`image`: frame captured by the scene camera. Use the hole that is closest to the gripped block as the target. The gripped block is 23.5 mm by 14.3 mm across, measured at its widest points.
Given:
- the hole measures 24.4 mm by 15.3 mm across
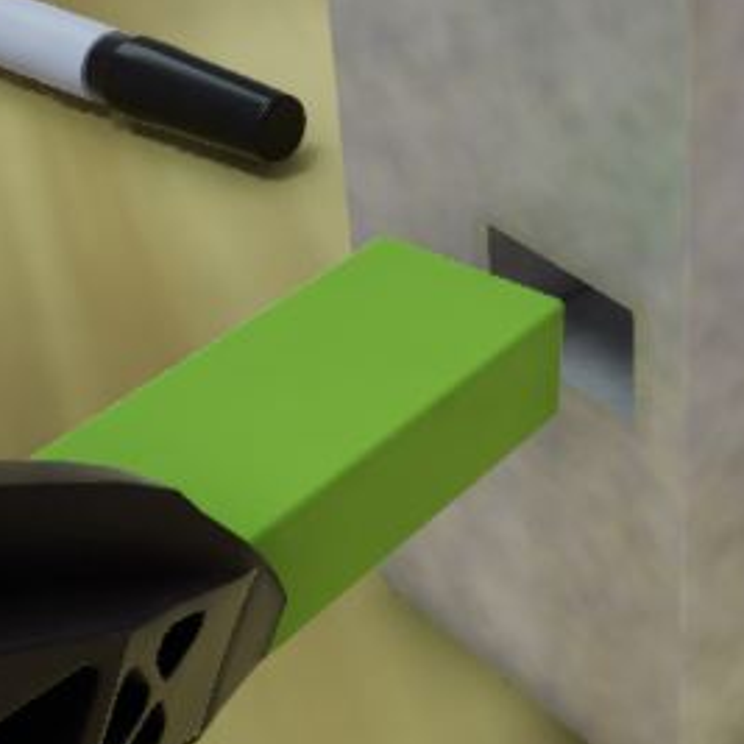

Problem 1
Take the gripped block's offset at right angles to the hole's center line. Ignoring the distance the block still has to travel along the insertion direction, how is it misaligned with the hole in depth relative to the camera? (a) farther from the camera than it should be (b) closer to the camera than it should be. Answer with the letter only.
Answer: b
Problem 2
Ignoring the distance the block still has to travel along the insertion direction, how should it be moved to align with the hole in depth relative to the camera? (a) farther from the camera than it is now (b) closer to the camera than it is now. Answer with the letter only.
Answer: a
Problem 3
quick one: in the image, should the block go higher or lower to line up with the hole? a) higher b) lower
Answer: b
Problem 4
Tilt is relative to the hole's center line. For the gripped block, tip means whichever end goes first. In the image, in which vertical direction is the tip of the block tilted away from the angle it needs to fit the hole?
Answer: Up
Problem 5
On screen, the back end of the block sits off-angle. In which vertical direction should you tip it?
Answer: Up
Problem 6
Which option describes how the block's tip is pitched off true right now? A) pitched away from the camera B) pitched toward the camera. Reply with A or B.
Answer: A
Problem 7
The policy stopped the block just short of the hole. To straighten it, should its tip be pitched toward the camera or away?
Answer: Its tip should be pitched toward the camera.
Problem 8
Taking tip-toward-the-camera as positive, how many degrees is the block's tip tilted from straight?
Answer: -15 degrees
